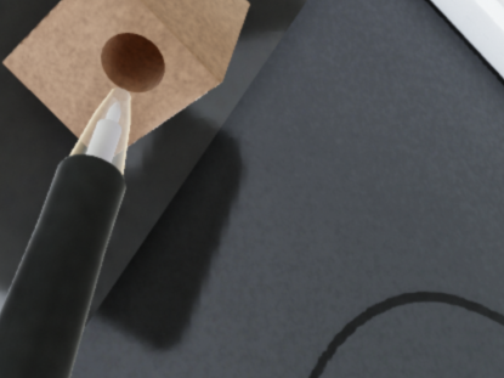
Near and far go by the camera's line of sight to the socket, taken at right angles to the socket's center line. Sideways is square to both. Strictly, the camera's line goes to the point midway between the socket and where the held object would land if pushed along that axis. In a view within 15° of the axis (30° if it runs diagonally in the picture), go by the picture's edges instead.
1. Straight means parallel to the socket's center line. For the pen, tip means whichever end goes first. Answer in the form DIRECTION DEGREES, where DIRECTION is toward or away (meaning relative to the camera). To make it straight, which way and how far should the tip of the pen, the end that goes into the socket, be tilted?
away 14
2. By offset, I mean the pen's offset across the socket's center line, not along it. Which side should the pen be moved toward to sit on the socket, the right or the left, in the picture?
left
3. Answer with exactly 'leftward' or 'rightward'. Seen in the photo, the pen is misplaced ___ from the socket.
rightward
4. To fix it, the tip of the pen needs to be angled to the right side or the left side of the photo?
It needs to be angled to the right side.
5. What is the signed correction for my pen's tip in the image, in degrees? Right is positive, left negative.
11°
